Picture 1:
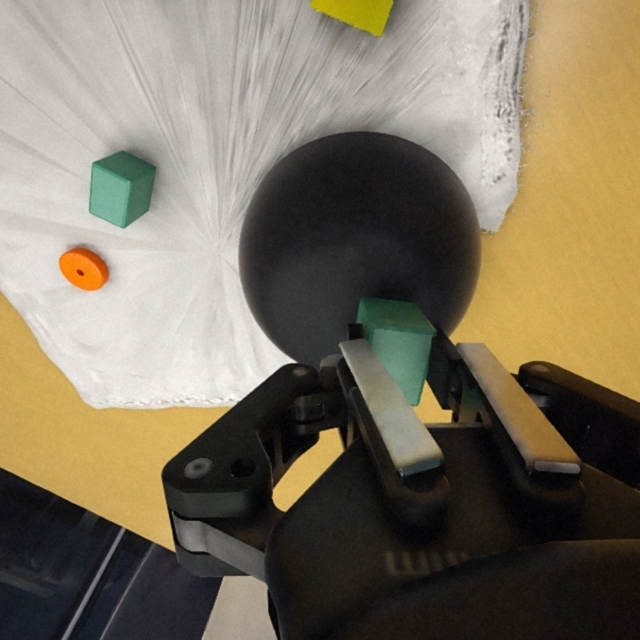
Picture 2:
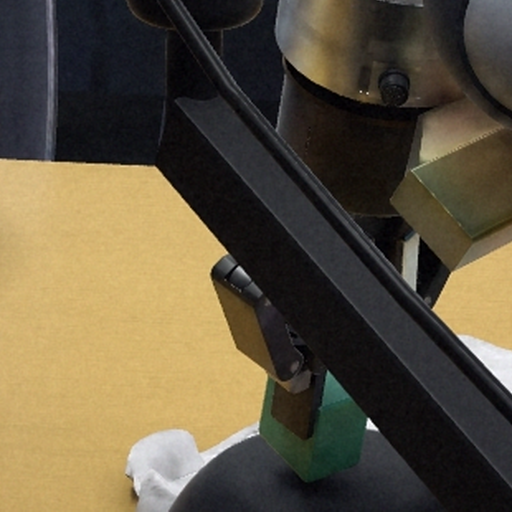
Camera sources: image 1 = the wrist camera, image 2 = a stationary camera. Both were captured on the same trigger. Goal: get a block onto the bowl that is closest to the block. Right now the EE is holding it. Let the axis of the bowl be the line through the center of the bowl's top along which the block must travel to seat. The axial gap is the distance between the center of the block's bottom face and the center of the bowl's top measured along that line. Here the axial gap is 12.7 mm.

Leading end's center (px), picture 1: (381,332)
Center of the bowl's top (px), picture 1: (348,318)
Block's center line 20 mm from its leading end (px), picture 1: (387,347)
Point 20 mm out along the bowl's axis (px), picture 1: (345,341)
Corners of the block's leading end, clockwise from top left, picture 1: (360,295), (414,302), (400,366), (349,360)
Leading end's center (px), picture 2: (307,449)
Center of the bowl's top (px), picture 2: (334,464)
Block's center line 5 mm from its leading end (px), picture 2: (309,440)
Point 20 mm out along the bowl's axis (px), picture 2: (335,421)
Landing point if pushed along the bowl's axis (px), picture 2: (306,476)
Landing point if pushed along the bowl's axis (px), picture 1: (381,318)

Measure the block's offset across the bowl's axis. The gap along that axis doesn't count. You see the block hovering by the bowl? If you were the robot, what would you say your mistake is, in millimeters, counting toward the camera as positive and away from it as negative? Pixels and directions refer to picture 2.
+14 mm

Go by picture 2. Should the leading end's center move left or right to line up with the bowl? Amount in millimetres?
Right, 12 mm

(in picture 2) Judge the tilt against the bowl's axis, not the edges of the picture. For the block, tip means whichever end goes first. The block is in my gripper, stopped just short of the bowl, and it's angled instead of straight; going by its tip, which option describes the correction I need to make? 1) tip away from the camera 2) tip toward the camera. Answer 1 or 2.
2

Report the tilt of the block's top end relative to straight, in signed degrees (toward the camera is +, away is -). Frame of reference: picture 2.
+18°

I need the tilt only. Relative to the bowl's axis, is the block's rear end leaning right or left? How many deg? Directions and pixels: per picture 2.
Right, 7°

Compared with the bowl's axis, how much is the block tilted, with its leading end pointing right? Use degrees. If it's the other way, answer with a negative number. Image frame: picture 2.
-7

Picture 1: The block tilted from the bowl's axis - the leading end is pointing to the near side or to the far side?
Far side

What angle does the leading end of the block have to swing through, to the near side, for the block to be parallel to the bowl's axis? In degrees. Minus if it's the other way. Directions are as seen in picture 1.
18

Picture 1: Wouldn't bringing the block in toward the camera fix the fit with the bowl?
No

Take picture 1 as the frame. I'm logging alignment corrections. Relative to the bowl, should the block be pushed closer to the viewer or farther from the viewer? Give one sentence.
It should be pushed farther from the viewer.
